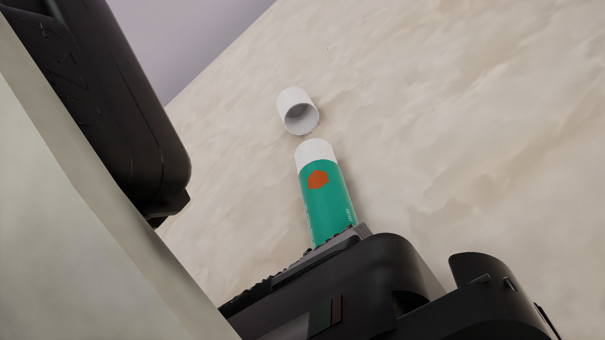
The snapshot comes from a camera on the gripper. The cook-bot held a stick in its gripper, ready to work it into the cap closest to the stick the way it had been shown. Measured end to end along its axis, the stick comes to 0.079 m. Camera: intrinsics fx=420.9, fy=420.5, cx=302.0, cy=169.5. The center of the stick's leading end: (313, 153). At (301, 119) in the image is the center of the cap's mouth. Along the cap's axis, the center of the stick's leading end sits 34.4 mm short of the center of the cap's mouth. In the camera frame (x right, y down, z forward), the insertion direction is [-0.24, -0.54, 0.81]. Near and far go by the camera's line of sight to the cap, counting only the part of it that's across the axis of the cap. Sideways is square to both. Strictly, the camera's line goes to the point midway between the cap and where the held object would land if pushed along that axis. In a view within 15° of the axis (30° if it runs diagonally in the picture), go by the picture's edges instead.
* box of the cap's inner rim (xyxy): [284, 103, 318, 134]
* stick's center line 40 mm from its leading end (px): (330, 216)
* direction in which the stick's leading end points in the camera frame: [-0.15, -0.66, 0.74]
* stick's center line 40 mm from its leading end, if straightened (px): (340, 205)
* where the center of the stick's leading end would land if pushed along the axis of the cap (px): (296, 120)
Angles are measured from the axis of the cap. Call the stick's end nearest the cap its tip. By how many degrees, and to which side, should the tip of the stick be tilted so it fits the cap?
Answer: 8.1° to the left
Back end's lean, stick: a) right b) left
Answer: b
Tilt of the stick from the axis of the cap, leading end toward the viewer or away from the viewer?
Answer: toward
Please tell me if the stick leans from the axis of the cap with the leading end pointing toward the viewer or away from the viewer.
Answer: toward
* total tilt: 9.3°
